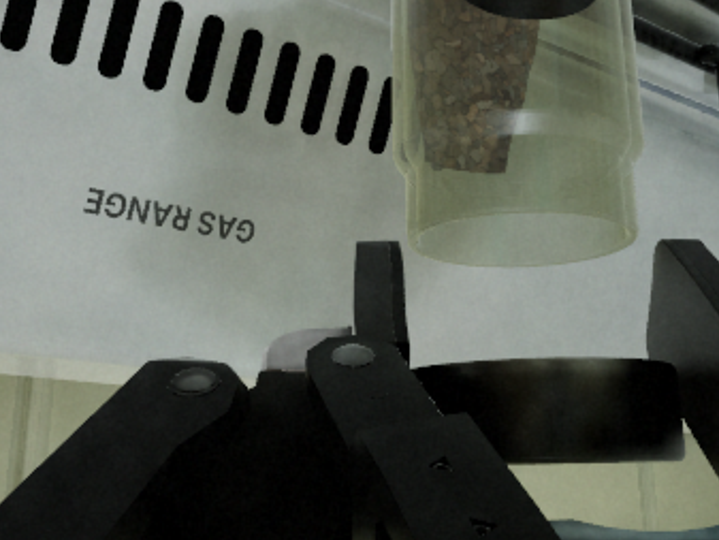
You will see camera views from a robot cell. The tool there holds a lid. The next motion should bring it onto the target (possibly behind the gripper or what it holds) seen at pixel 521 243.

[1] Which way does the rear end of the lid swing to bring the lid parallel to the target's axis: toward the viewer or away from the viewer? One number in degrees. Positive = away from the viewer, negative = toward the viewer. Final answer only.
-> -2

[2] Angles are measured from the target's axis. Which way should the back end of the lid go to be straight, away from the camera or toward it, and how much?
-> Toward the camera, 2 degrees.

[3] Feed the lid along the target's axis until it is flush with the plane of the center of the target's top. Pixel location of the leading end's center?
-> [524, 238]

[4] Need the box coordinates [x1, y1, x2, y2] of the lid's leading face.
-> [392, 356, 675, 382]

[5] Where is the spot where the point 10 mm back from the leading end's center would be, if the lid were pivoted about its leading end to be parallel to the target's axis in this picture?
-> [534, 436]

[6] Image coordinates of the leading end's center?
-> [531, 370]

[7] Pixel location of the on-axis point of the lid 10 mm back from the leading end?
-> [535, 436]

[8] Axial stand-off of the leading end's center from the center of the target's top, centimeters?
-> 2.13 cm

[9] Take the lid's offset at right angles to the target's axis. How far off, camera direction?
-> 3.1 mm too close to the camera.

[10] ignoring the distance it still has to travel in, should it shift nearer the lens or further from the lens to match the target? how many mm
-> further from the lens, 3.1 mm

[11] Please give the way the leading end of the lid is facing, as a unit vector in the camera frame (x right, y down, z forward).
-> [-0.02, -0.96, 0.29]

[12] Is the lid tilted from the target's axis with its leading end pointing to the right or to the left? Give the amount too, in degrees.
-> 1° left

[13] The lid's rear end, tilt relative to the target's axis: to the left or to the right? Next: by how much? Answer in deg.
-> 1° right
